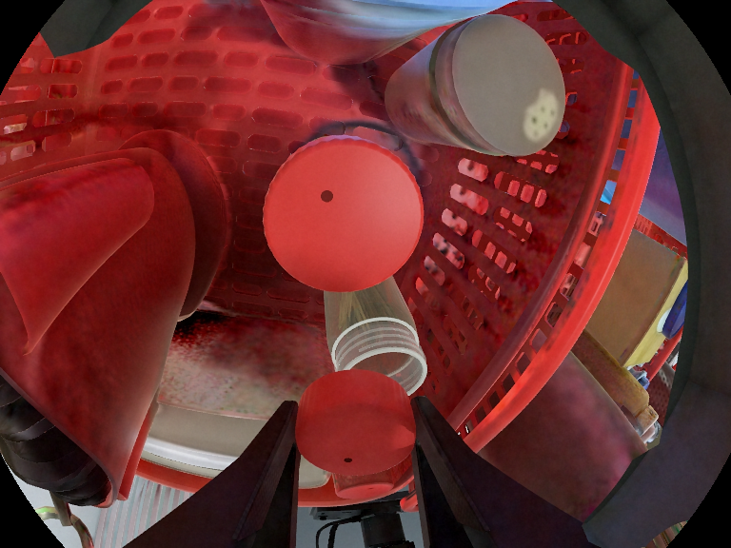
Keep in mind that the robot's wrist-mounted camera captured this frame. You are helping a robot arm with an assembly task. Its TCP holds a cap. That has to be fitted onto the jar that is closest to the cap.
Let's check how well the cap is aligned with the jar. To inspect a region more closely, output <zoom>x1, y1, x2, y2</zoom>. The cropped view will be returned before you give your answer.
<zoom>240, 300, 460, 520</zoom>
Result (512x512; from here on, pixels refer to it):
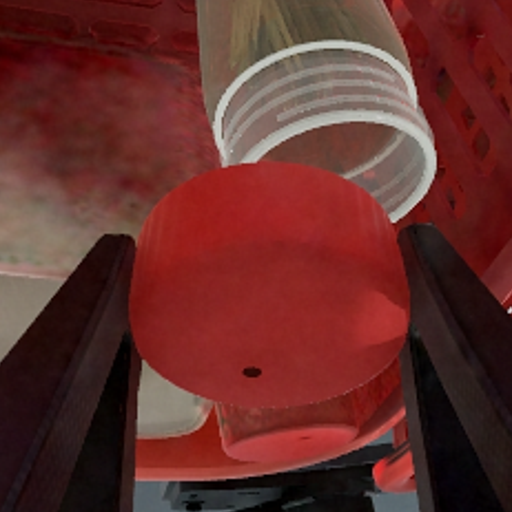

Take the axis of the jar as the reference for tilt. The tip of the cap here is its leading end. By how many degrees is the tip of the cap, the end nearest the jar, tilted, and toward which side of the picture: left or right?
4.3° to the right

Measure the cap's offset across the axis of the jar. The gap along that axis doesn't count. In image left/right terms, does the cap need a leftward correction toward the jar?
No

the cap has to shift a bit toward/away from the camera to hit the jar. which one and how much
toward, 8 mm

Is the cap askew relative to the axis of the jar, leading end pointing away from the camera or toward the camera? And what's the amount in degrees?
away, 13.5°

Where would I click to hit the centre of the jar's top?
(336, 189)

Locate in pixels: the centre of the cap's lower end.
(267, 262)

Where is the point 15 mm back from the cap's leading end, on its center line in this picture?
(270, 331)

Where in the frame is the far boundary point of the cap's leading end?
(287, 339)

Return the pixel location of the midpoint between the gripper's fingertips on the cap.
(267, 255)

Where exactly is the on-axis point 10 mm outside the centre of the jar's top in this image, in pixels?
(349, 238)

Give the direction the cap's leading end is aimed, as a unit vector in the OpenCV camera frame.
[-0.05, -0.28, 0.96]
